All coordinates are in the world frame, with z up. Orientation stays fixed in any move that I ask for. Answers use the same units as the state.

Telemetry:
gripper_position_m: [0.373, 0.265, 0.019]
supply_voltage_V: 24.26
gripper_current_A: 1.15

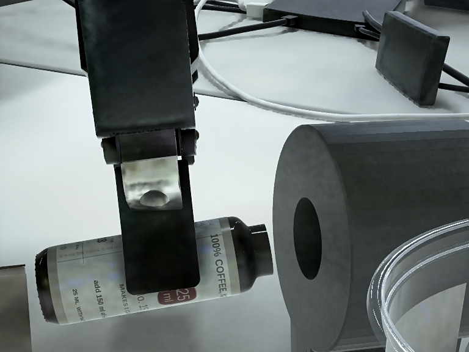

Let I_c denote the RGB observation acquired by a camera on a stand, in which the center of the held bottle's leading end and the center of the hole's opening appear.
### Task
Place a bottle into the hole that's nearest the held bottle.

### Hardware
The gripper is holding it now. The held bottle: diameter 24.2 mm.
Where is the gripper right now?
[0.373, 0.265, 0.019]
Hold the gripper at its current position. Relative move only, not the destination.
[0.000, 0.000, 0.000]
